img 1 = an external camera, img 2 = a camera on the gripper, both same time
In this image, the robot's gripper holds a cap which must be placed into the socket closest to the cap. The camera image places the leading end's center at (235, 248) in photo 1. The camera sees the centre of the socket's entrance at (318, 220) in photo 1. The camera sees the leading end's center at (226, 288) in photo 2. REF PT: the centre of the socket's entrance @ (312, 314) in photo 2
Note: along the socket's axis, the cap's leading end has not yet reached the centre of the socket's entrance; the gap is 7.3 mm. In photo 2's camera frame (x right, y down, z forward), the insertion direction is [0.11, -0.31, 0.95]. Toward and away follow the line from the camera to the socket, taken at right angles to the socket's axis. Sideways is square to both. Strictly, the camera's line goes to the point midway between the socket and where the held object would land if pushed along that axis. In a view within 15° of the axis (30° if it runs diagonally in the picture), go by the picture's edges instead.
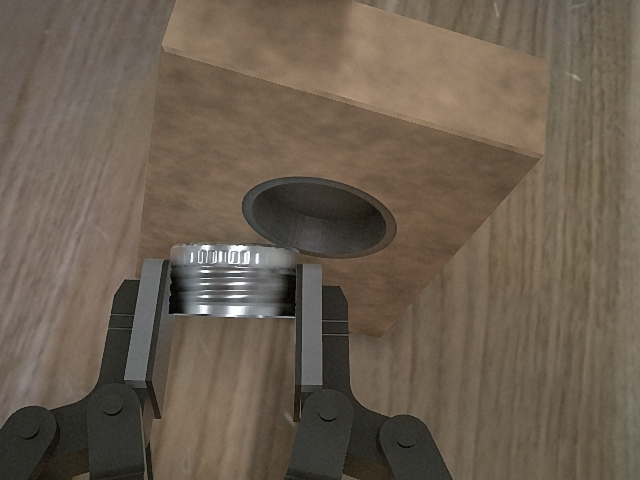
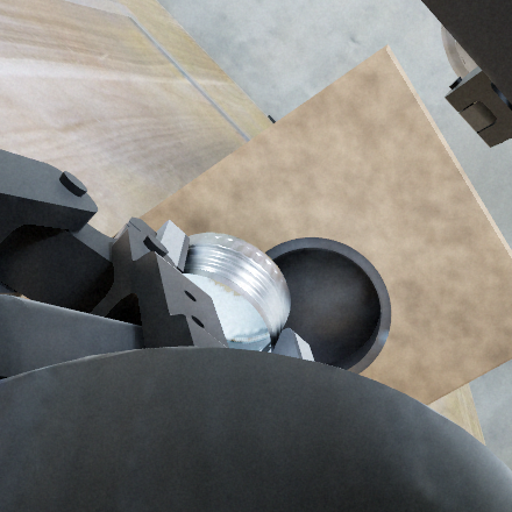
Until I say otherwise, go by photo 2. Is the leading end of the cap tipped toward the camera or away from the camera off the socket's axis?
Toward

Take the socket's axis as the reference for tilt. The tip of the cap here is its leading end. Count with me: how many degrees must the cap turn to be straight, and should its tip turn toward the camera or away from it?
23.8 degrees, away from the camera.
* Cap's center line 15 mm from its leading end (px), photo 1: (233, 303)
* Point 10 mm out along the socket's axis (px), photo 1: (312, 253)
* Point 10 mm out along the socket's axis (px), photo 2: (309, 325)
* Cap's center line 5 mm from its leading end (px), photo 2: (219, 300)
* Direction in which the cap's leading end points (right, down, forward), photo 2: [0.26, -0.63, 0.73]
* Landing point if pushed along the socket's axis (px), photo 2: (231, 281)
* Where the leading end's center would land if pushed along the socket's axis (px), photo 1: (241, 225)

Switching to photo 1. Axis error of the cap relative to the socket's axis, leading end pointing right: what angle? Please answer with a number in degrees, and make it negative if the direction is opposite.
-10.5

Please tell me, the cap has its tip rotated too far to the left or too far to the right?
Too far to the left.

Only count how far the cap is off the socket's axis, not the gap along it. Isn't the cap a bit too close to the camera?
No

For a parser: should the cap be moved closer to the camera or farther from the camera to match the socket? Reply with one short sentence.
It should be moved closer to the camera.

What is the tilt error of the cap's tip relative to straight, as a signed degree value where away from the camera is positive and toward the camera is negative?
-21.5°

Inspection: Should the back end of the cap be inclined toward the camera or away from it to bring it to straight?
The back end should be inclined 21.5° toward the camera.
